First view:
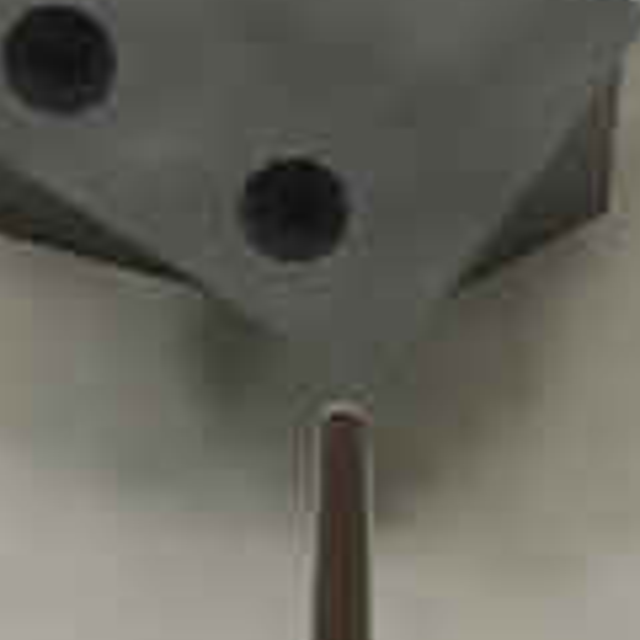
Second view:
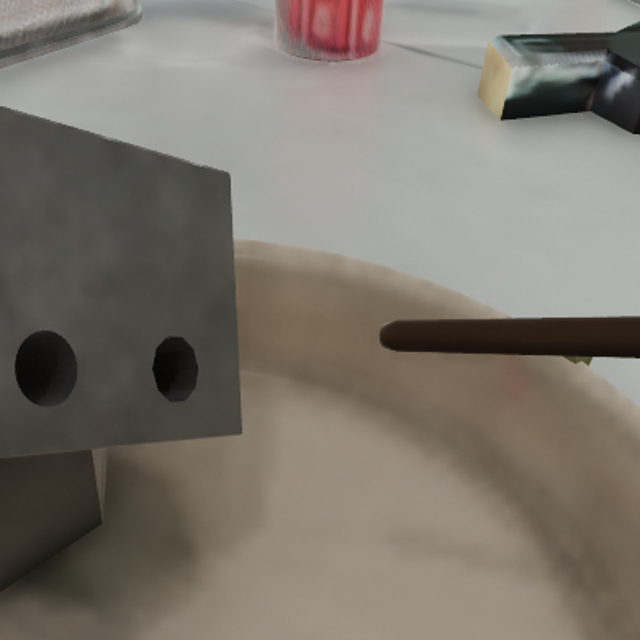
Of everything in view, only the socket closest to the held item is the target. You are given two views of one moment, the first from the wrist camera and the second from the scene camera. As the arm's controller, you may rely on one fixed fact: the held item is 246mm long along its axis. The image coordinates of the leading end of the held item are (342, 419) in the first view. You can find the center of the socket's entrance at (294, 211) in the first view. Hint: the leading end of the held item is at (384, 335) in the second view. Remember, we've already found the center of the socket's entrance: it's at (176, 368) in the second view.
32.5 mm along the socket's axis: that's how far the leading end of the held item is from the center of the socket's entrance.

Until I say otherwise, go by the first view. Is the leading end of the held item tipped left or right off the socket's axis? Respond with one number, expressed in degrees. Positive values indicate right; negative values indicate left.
-1

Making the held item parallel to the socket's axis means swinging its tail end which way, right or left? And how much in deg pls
Left, 1°

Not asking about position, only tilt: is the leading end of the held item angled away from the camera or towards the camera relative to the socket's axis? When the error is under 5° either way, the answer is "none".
Towards

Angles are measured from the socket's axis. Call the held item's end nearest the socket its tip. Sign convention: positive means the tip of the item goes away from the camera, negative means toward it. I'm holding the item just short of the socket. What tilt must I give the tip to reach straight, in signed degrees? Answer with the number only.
7

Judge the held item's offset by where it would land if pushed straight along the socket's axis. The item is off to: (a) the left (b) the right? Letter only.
b

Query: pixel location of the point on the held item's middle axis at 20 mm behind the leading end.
(342, 586)

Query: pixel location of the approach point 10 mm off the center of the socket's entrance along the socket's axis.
(291, 270)

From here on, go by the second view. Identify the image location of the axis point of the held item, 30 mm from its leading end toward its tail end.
(628, 337)

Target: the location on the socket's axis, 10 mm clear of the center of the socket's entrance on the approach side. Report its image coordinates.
(229, 364)

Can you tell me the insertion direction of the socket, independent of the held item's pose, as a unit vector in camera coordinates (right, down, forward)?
[-0.83, 0.09, 0.55]

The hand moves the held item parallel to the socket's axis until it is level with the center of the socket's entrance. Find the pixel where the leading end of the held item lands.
(194, 354)

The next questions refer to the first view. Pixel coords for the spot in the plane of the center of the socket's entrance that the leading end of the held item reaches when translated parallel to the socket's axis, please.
(349, 217)
